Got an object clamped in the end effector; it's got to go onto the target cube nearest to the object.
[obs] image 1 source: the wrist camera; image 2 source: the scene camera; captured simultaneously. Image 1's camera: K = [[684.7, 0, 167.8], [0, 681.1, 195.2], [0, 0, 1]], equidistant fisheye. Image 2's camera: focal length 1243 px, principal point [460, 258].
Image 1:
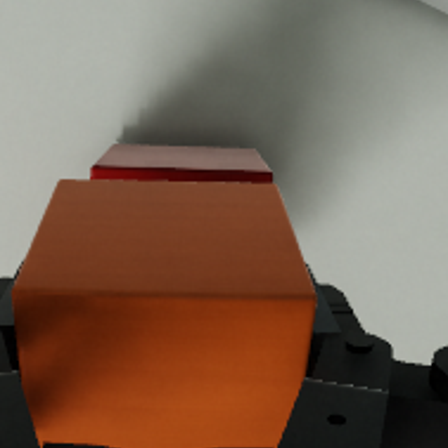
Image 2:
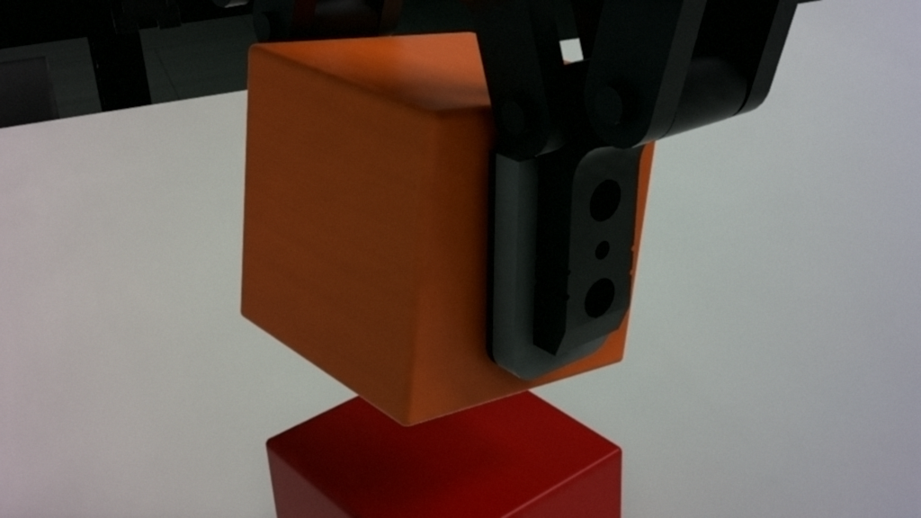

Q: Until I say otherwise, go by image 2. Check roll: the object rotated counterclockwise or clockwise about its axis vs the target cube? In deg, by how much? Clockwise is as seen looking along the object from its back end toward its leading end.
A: 0 degrees

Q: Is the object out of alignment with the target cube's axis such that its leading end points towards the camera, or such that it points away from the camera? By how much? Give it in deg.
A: 8 degrees towards

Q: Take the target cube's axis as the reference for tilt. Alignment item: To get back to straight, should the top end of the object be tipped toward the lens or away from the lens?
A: The top end should be tipped 8° toward the lens.

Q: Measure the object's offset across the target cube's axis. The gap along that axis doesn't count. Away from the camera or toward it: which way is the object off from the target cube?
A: toward

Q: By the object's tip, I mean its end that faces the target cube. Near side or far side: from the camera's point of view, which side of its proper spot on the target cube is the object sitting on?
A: Near side

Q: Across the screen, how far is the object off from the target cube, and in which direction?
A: 1 mm to the left

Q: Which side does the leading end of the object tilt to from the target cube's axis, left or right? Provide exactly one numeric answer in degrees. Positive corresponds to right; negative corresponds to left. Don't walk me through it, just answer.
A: -8
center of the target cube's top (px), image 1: [178, 257]
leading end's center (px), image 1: [165, 275]
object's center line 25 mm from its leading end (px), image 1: [164, 334]
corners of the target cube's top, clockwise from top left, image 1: [89, 166], [274, 172], [262, 341], [89, 334]
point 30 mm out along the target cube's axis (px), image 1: [176, 293]
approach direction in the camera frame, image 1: [0.03, -0.20, 0.98]
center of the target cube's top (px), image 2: [441, 442]
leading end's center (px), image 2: [429, 340]
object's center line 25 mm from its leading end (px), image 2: [441, 208]
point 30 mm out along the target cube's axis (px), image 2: [432, 308]
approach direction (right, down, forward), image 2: [0.05, 0.88, 0.48]
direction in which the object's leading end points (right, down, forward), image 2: [-0.09, 0.94, 0.34]
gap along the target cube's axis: 26 mm
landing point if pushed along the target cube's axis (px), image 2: [437, 455]
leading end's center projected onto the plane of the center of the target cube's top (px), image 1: [169, 246]

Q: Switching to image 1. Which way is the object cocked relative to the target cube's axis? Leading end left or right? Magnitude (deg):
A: 2 degrees left

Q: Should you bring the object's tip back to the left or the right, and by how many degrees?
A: The right, 2°

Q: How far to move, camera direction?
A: 3 mm away from the camera.

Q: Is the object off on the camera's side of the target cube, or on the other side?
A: the camera's side
